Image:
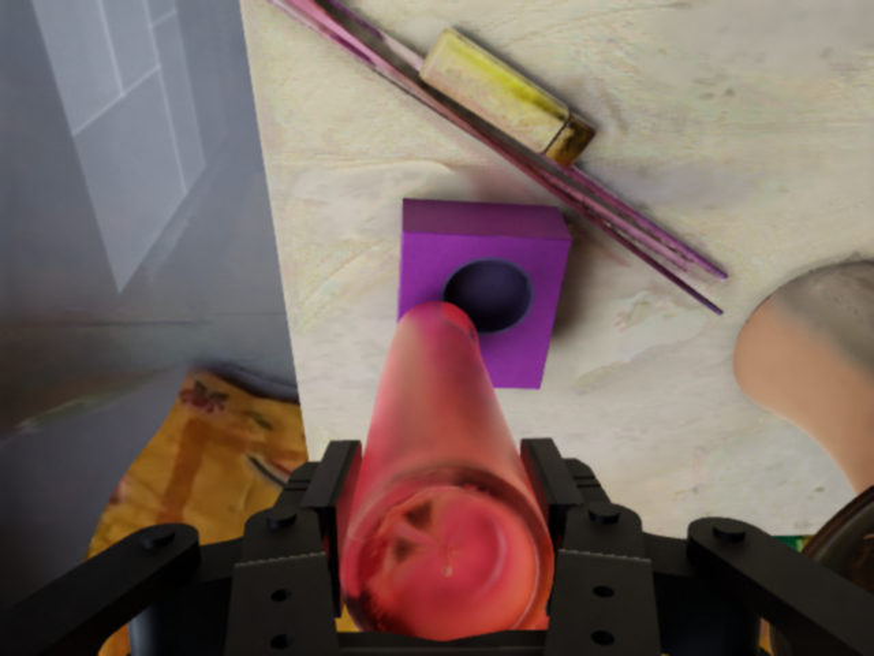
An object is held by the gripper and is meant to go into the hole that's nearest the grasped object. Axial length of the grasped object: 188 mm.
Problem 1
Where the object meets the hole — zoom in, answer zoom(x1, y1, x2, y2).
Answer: zoom(120, 150, 620, 650)
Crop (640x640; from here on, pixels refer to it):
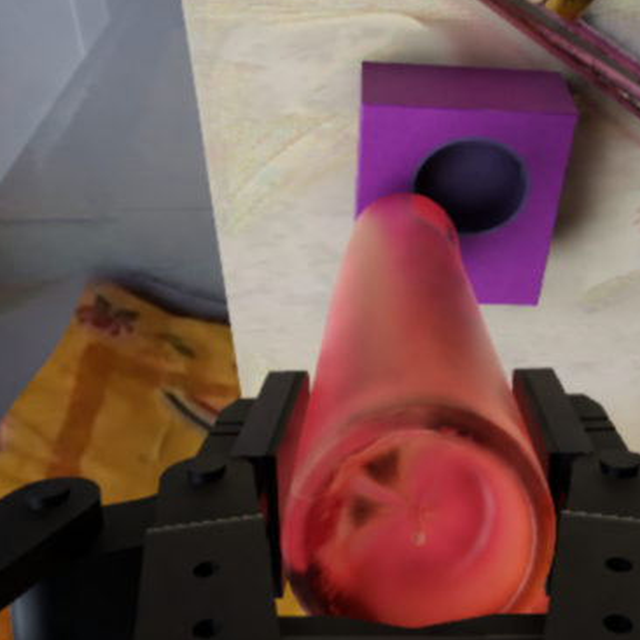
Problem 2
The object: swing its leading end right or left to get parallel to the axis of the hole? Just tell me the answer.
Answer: right
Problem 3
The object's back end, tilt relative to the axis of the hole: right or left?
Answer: right
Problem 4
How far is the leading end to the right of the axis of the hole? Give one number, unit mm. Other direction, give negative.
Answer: -25.0
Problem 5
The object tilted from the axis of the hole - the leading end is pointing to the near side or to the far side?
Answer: far side
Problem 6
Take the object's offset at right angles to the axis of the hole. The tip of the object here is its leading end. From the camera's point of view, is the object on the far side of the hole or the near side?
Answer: The far side
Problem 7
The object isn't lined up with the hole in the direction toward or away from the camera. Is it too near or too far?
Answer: Too far
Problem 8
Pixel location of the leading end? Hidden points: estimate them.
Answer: (404,244)
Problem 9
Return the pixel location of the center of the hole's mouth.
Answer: (470,188)
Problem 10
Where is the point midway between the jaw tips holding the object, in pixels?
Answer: (412,432)
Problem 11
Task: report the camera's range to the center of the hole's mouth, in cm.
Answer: 29.7 cm
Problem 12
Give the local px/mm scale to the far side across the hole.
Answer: 2.4
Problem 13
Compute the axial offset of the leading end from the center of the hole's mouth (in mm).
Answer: 8.5 mm
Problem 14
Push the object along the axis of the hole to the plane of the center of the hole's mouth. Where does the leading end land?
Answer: (403,230)
